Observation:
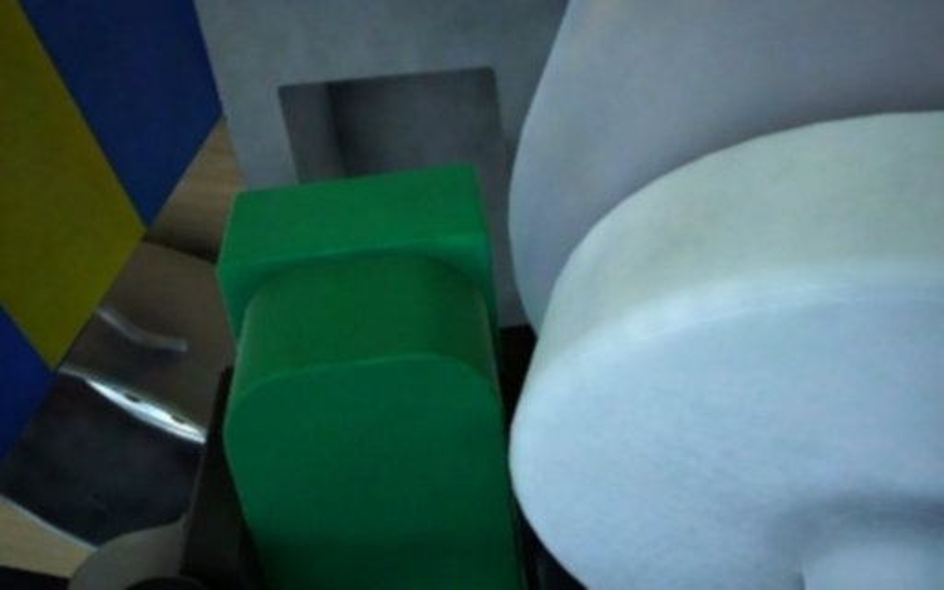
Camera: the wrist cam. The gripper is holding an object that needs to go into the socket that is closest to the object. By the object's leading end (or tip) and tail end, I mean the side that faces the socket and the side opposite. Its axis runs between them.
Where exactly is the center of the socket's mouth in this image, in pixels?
[418, 269]
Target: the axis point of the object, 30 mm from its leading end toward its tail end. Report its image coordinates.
[392, 524]
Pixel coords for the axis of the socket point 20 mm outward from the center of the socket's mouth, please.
[395, 336]
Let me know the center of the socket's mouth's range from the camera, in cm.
16.8 cm
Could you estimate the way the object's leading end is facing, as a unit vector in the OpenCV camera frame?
[-0.08, -0.52, 0.85]
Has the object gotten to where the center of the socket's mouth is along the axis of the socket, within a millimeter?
no
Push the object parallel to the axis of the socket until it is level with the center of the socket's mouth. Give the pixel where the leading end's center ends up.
[418, 289]
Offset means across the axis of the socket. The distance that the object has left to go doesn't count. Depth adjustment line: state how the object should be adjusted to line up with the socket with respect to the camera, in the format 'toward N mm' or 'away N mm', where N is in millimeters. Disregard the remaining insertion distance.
toward 4 mm
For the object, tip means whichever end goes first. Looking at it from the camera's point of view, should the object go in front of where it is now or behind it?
front
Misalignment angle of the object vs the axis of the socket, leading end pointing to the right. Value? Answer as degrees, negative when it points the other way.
-12
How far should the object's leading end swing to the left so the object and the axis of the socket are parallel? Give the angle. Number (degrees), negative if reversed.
-12
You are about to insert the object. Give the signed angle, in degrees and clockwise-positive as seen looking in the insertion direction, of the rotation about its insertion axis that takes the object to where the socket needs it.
-2°
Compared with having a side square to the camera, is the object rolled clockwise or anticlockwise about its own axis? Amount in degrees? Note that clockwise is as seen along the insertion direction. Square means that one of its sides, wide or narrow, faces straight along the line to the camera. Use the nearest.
anticlockwise, 7°
